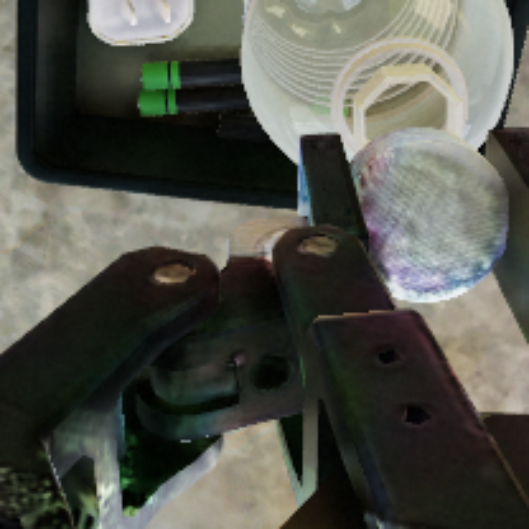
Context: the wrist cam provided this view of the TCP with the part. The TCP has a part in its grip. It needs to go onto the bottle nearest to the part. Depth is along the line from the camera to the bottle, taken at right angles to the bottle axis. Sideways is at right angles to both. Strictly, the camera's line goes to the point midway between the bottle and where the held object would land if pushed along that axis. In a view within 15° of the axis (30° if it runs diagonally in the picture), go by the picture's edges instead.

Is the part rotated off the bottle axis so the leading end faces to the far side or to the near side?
Far side
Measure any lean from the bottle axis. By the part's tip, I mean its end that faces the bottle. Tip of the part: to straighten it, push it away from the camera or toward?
Toward
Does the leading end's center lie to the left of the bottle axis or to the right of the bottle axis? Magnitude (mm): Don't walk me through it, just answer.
Left, 5 mm
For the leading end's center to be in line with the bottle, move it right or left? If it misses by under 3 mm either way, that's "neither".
Right
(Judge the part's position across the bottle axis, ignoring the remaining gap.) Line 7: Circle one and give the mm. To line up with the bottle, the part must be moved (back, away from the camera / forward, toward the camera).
Forward, toward the camera, 1 mm
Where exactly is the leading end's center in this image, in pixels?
(414, 207)
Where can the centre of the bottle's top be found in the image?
(409, 125)
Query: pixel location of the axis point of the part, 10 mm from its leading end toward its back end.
(427, 223)
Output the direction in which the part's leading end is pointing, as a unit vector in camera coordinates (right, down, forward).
[0.02, -0.22, 0.97]
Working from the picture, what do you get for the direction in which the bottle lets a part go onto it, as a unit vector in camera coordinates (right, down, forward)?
[0.03, -0.38, 0.93]
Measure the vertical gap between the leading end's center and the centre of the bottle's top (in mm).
33 mm
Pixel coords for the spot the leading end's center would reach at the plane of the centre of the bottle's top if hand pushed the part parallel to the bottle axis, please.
(386, 140)
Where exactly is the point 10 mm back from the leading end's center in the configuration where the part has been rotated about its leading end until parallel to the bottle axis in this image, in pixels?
(425, 233)
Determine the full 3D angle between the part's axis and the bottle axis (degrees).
9 deg
